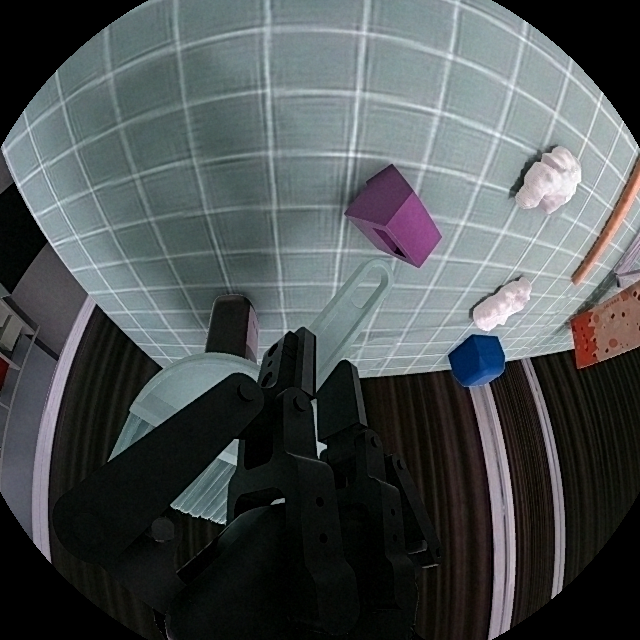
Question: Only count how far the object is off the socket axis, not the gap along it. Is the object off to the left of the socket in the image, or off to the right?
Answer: It's off to the right.
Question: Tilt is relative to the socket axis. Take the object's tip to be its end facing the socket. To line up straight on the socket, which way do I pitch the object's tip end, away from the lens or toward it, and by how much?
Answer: Toward the lens, 13°
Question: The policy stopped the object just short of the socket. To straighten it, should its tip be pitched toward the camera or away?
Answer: Its tip should be pitched toward the camera.
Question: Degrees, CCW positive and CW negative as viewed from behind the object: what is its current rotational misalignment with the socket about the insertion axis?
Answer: 14°
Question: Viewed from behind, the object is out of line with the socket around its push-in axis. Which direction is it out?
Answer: Counterclockwise
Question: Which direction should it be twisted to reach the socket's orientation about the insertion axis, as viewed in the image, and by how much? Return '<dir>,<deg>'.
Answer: clockwise,14
